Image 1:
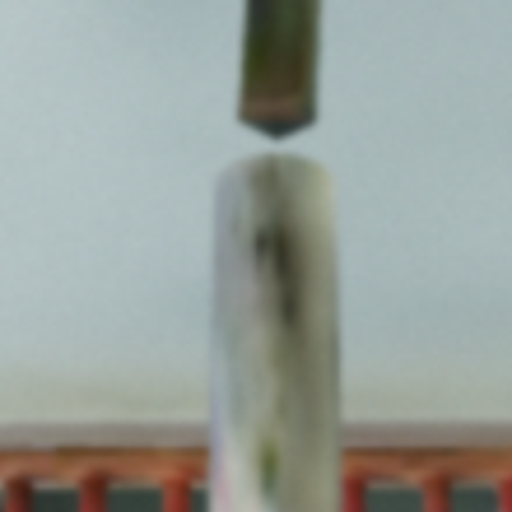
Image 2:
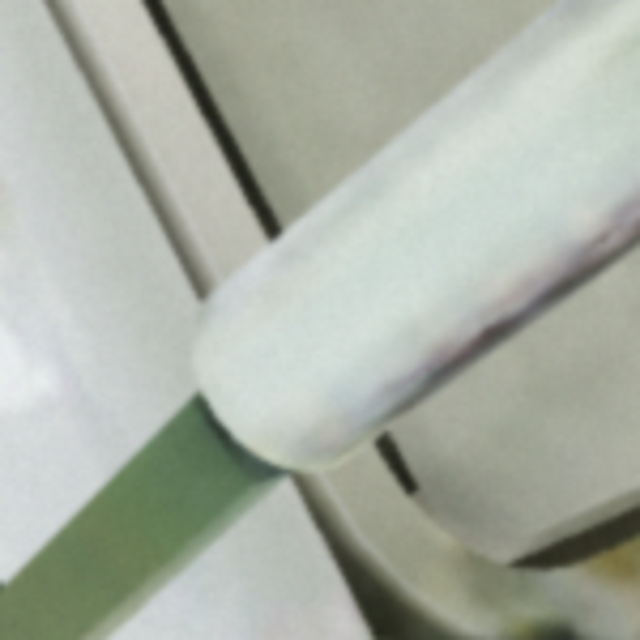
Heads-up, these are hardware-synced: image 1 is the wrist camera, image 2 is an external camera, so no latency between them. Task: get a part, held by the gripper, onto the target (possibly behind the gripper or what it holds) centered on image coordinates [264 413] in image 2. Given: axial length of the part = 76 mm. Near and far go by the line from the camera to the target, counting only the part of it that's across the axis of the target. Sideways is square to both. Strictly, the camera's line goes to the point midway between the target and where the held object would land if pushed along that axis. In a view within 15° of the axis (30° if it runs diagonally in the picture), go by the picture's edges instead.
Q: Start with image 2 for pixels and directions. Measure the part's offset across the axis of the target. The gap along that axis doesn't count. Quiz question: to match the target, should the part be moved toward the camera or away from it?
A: Away from it

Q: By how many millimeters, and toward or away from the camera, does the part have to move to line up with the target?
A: 2.5 mm away from the camera.

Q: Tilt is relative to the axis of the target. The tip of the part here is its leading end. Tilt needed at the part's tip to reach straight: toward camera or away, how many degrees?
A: Away, 4°
